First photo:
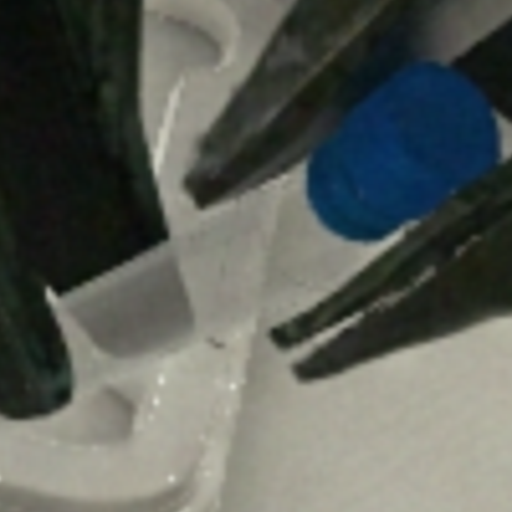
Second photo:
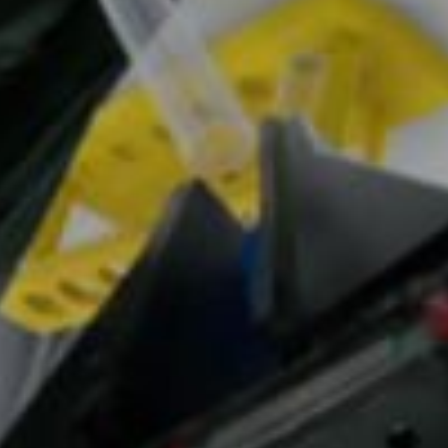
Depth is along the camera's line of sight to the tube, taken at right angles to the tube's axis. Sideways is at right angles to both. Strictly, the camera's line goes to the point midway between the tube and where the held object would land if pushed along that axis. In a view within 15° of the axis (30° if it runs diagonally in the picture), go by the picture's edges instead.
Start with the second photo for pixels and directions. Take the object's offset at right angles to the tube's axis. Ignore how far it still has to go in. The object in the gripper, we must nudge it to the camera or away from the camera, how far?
To the camera, 5.9 mm.
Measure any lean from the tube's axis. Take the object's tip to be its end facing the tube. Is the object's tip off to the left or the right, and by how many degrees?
The right, 8°
